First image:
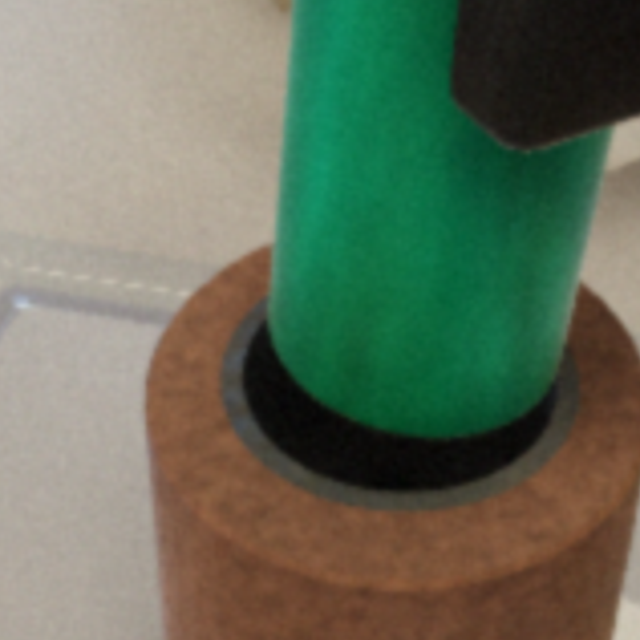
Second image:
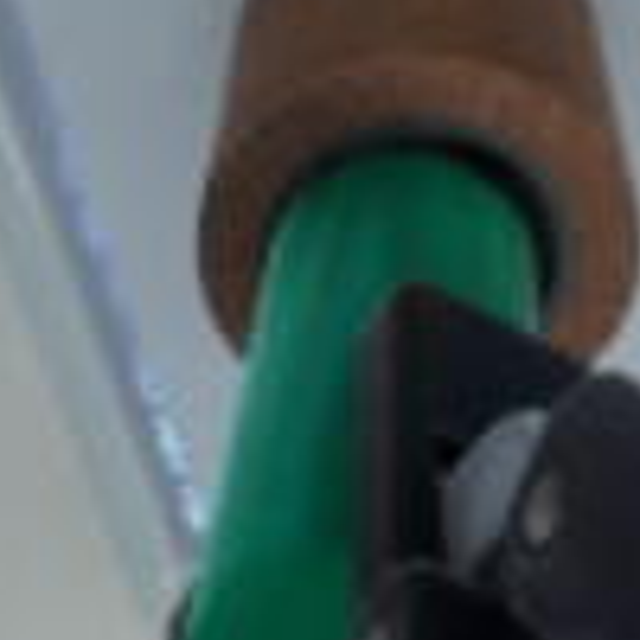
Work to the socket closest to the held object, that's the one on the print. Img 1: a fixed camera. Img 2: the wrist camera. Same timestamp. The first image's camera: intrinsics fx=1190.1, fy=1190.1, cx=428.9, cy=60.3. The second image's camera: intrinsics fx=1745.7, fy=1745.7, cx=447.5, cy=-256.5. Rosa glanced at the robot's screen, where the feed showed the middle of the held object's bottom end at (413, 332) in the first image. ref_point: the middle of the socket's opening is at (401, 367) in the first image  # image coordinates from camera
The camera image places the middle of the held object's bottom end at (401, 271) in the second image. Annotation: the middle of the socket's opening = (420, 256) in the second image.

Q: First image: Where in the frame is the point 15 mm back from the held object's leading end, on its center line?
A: (436, 206)

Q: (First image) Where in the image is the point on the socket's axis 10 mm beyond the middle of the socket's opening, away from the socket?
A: (405, 287)

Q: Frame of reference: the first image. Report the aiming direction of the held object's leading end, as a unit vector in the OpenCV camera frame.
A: [-0.14, 0.88, 0.46]

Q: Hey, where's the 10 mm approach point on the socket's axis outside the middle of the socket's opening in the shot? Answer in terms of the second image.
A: (421, 313)

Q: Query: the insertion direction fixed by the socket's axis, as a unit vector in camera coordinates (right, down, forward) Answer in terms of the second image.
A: [-0.03, -0.31, 0.95]

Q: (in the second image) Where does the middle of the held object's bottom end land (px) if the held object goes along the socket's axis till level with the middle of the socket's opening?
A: (401, 255)

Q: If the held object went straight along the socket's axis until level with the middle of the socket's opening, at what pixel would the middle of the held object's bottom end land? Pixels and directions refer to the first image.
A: (412, 355)

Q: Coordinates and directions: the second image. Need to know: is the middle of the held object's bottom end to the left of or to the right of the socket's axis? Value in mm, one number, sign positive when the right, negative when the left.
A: -2

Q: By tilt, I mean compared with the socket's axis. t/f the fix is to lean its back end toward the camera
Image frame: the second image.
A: false

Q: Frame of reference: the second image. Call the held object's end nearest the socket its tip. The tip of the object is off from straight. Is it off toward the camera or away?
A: away

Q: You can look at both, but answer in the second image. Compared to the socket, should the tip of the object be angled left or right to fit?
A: Left.

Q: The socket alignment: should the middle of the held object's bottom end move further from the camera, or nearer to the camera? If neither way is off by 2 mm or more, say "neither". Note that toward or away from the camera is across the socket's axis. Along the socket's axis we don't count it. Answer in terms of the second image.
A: neither

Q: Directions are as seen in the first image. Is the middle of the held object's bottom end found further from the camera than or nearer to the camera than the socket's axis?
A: Further

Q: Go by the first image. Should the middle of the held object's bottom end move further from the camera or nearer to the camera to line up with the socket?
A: Nearer
